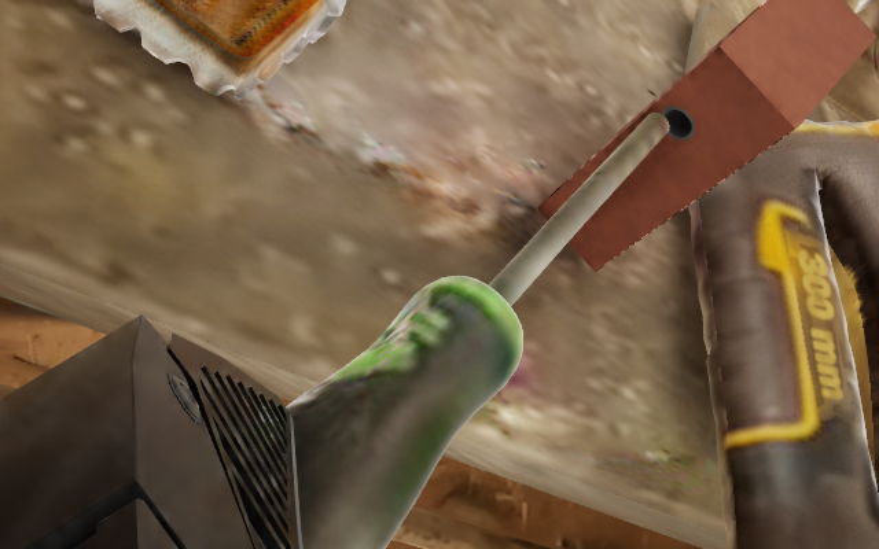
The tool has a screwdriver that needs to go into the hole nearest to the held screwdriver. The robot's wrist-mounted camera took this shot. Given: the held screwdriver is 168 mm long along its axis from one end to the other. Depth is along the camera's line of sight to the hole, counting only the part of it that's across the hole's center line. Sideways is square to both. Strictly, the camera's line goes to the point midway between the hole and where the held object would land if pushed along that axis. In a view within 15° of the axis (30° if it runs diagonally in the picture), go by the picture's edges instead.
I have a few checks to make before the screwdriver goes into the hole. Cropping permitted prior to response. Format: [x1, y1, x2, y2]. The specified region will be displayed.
[550, 50, 700, 200]
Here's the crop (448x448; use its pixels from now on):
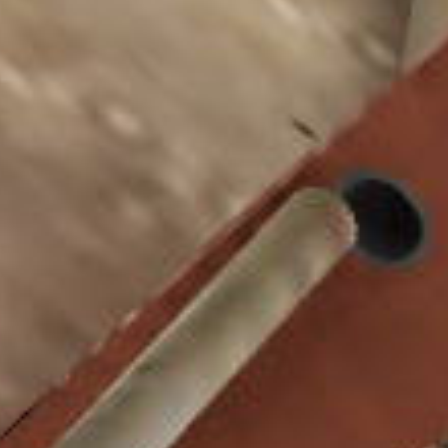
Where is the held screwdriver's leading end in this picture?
(326, 216)
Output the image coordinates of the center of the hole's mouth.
(380, 219)
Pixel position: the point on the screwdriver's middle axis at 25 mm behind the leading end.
(154, 389)
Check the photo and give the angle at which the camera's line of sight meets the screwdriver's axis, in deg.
40 degrees
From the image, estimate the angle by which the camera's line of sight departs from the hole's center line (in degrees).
40 degrees
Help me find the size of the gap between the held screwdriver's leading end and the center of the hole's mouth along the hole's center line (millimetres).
2 mm
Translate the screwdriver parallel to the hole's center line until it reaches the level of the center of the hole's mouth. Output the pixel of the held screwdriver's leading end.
(337, 205)
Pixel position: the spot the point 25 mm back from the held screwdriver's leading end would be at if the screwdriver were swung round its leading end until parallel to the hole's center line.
(148, 388)
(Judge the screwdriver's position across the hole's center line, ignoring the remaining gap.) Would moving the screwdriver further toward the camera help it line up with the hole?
Yes
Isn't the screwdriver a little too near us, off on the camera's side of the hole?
No
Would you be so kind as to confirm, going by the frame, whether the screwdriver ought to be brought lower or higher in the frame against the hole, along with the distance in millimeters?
Lower, 3 mm
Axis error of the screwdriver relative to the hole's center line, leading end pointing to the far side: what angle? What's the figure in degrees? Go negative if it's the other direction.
1
